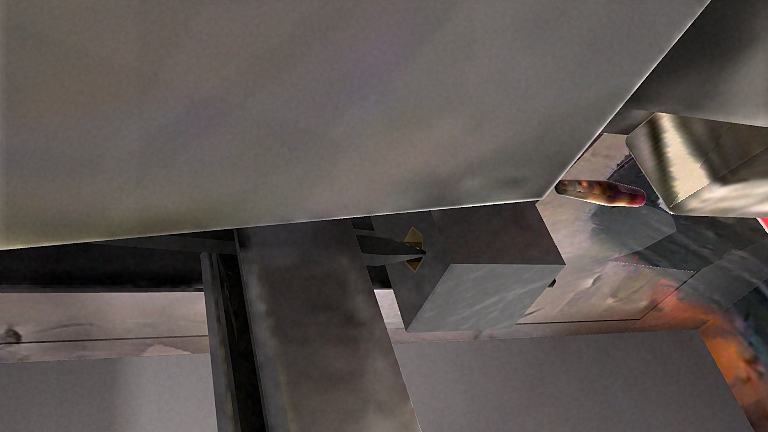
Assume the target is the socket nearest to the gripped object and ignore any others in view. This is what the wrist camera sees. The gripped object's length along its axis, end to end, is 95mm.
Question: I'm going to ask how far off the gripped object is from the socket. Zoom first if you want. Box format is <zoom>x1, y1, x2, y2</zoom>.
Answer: <zoom>310, 180, 460, 330</zoom>
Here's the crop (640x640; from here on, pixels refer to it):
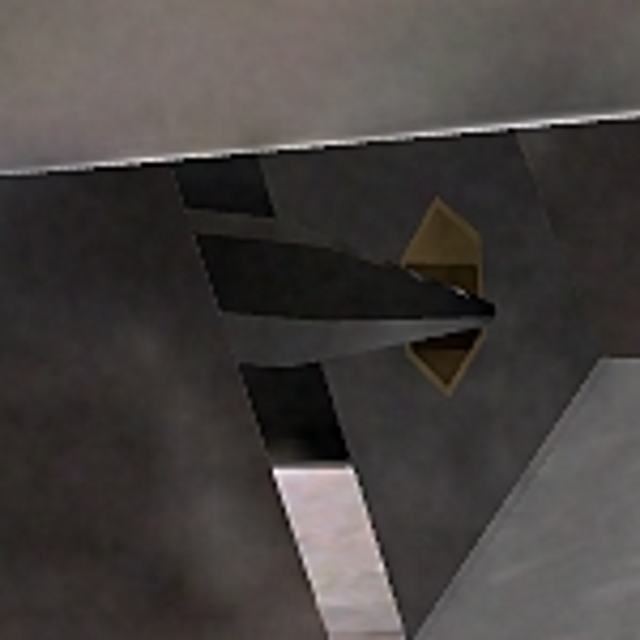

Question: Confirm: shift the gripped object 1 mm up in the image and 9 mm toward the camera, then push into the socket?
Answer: No. That move goes the wrong way. Tilt the gripped object's rear end 4° down in the image and 12° away from the camera, pivoting on its leading end. Shift the gripped object 1 mm up in the image and 9 mm away from the camera. Then guide it straight in.

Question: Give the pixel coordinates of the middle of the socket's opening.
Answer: (442, 296)

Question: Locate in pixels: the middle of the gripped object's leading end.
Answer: (492, 313)

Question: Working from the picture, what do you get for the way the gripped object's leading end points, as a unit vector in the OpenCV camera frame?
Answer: [0.80, 0.11, 0.59]

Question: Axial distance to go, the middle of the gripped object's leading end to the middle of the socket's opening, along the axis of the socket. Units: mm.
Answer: 2 mm

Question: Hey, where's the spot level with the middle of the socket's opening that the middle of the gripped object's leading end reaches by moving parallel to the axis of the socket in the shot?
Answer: (517, 313)

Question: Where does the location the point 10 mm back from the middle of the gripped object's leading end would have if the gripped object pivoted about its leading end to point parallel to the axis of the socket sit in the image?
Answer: (327, 310)
